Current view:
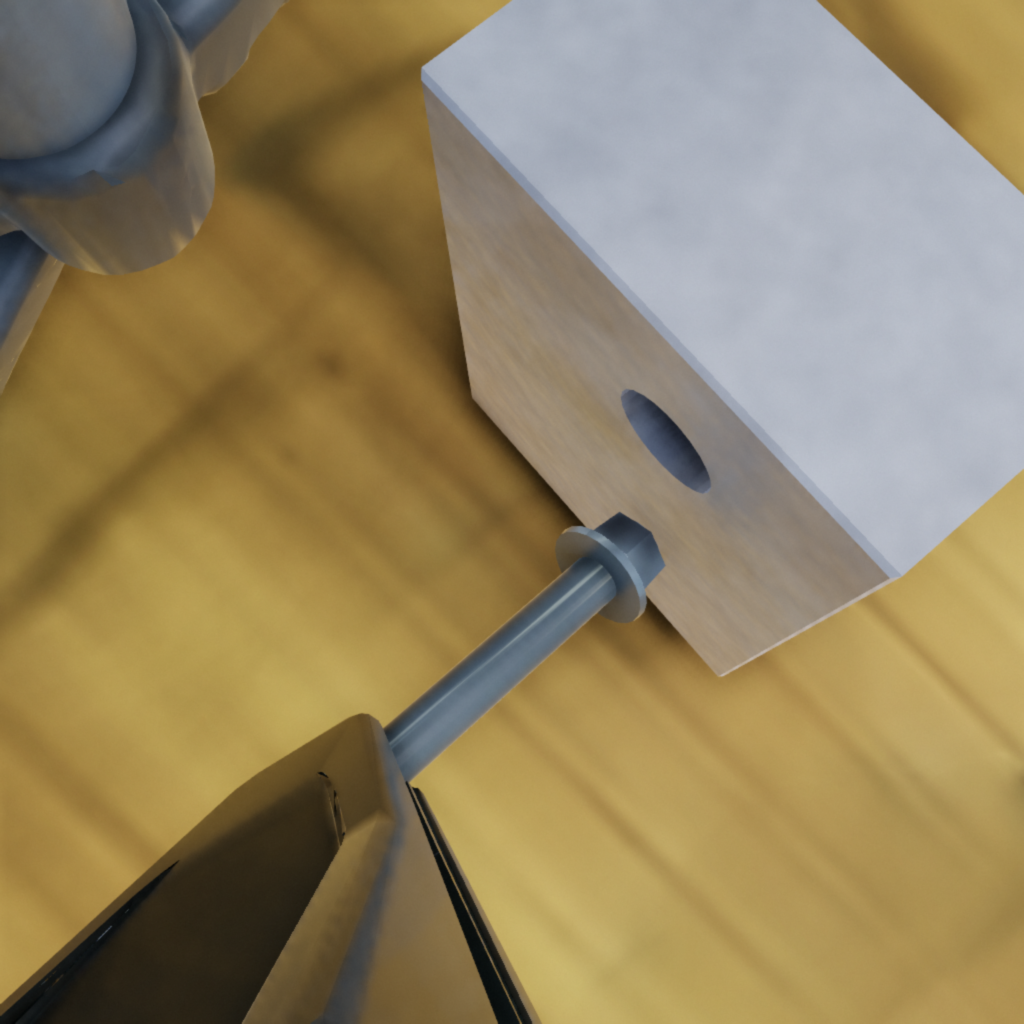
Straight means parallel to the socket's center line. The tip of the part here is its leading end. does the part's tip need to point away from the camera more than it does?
no
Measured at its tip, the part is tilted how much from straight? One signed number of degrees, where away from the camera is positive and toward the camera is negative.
+19.9°
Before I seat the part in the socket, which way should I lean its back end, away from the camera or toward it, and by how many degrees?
Away from the camera, by 19.9 degrees.
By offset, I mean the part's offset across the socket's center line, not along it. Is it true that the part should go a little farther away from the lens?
No
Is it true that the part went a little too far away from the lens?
Yes
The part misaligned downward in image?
Yes
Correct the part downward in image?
No
